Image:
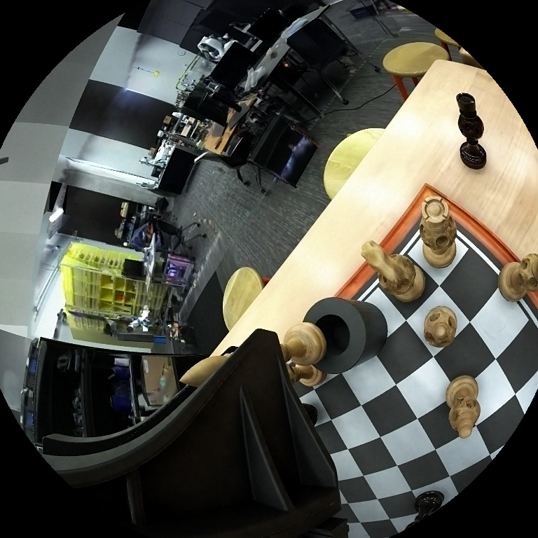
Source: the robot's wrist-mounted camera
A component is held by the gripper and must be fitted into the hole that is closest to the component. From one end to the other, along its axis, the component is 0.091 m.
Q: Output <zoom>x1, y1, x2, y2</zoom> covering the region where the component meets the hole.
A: <zoom>100, 200, 370, 470</zoom>
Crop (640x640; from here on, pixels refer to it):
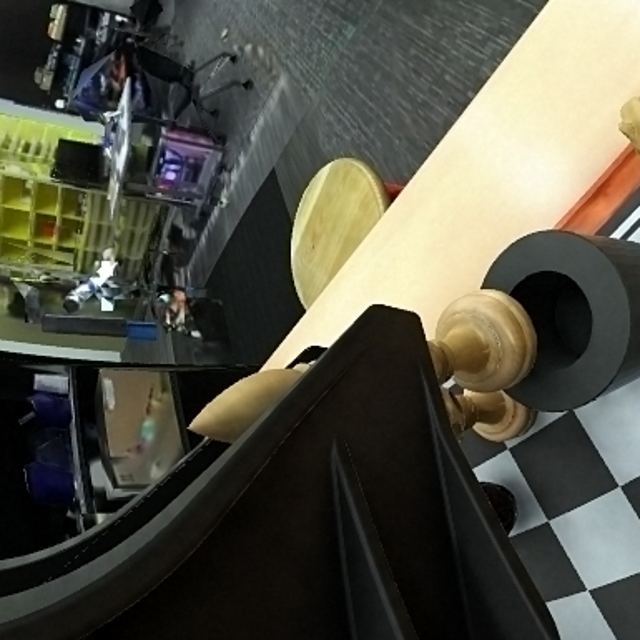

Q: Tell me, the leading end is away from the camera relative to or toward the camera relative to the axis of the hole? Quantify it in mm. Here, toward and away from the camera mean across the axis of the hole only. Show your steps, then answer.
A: Leading end at (492,338), hole at (545,322)
Gap along the axis ≈ 13.3 mm
Pushed straight in, it lands at (518,335)
Its miss has a component of 27.7 px away from the camera
Scale that way ≈ 2.72 px/mm
Offset = 27.7 / 2.72 = 10.2 mm
Answer: away, 10.2 mm

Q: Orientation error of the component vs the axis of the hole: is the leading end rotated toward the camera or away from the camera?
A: away

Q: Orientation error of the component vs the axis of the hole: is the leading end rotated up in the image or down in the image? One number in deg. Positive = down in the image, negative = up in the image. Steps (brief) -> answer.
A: Leading end at (492,338)
50 mm back along its center line: (363,387)
If it were straight, that would be at (351,352)
The difference has a component of 34.7 px down in the image
At about 4.48 px/mm, that's 34.7 / 4.48 = 7.7 mm
Its tail end leans asin(7.7 / 50) = 9° that way, so its leading end points up in the image
Answer: -9
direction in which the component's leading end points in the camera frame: [0.69, 0.06, 0.72]
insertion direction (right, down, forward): [0.75, 0.19, 0.63]
